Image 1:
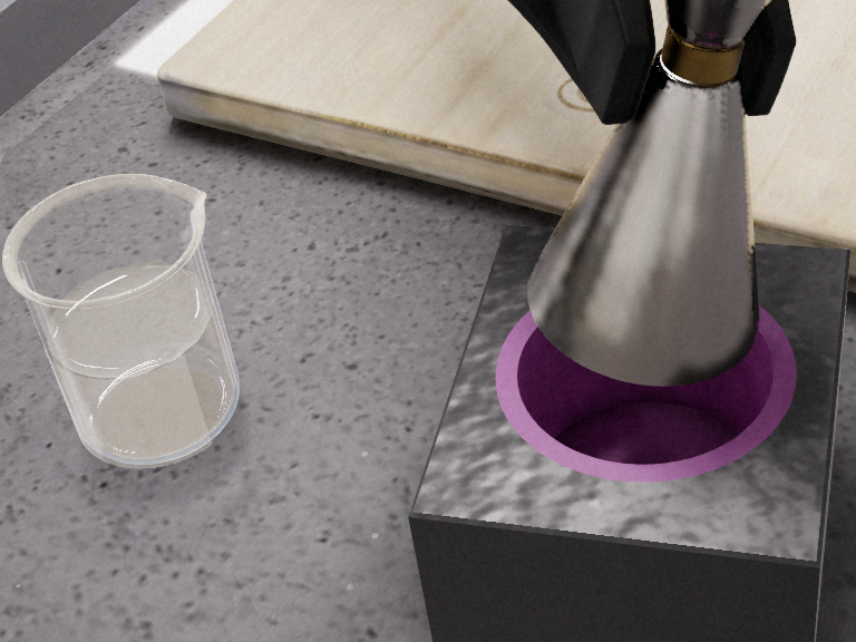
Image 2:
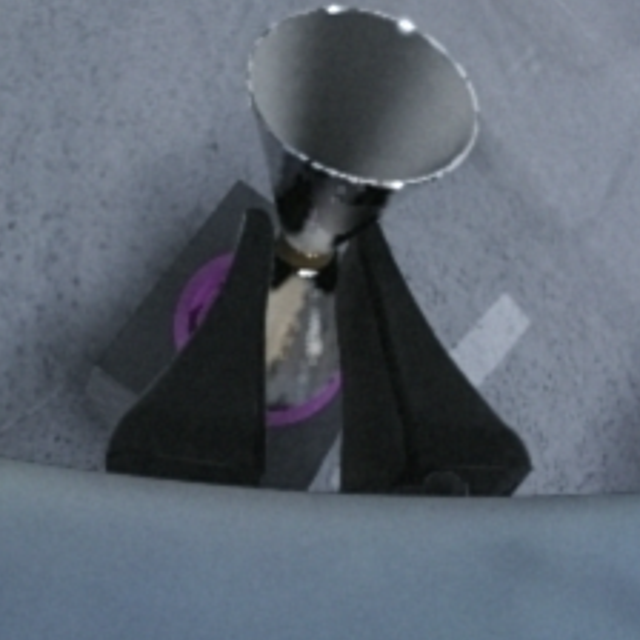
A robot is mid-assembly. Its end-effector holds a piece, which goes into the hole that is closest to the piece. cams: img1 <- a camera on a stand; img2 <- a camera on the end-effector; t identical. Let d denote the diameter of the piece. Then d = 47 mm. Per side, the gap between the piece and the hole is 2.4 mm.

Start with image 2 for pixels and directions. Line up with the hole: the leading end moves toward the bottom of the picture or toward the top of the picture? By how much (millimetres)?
5.4 mm up
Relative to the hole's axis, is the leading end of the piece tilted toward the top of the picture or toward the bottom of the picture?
down
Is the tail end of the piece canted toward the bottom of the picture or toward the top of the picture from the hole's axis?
up
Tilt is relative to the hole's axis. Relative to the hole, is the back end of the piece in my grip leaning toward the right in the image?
No
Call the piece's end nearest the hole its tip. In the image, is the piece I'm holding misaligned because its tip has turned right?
Yes
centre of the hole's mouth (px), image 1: (643, 369)
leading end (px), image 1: (642, 303)
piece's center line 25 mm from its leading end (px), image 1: (665, 207)
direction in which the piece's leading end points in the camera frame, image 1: [-0.08, 0.72, 0.69]
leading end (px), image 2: (270, 337)
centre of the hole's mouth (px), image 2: (265, 334)
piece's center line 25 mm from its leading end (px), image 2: (283, 303)
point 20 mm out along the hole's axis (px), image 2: (285, 314)
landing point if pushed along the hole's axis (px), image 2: (258, 349)
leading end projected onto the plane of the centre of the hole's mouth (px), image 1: (644, 349)
